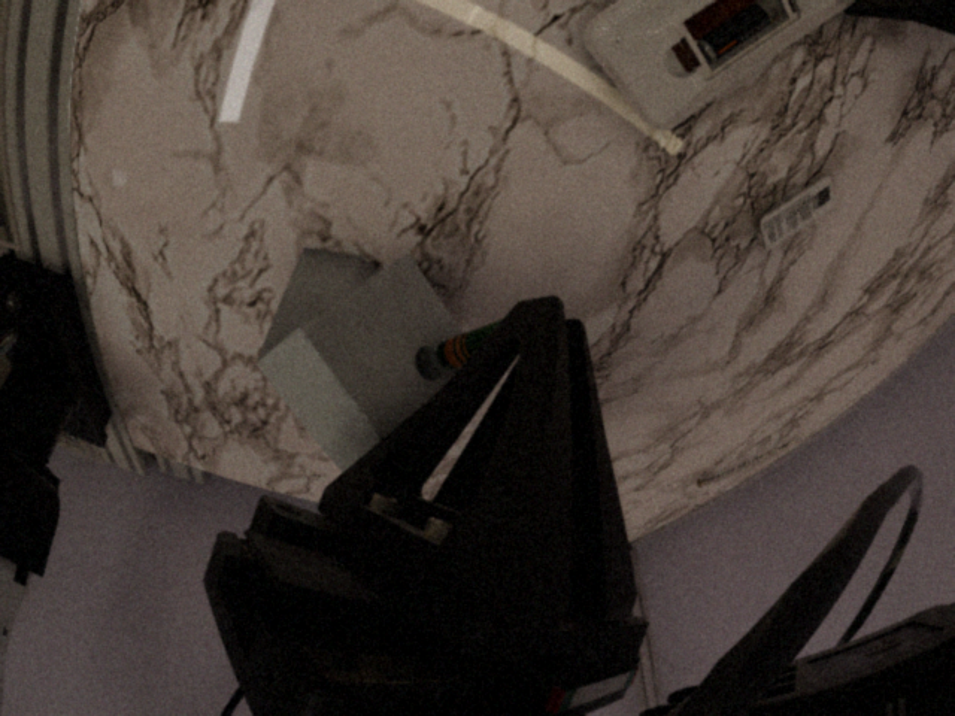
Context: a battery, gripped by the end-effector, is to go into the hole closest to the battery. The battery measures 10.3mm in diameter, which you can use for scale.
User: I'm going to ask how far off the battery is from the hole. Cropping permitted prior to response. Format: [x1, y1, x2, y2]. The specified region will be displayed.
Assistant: [410, 300, 560, 450]
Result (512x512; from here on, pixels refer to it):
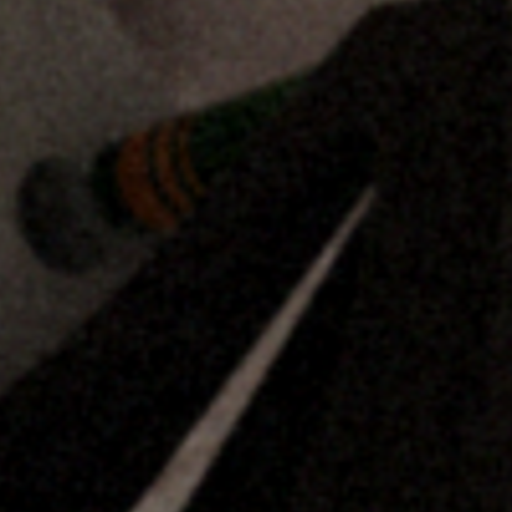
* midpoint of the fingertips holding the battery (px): [486, 39]
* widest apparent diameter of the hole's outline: 122 px
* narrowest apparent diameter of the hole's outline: 91 px
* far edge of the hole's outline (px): [107, 199]
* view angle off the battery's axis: 45.3°
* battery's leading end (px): [120, 192]
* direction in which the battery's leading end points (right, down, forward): [-0.72, 0.23, 0.65]
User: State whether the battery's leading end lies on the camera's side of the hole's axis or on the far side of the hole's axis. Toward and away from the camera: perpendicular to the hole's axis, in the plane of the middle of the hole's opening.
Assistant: far side
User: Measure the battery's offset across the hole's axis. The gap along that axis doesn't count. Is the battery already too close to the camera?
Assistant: No
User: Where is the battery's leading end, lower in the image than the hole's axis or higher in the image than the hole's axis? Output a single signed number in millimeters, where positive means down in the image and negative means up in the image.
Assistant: 0
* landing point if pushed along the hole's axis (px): [111, 195]
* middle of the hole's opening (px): [65, 215]
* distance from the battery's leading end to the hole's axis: 7 mm
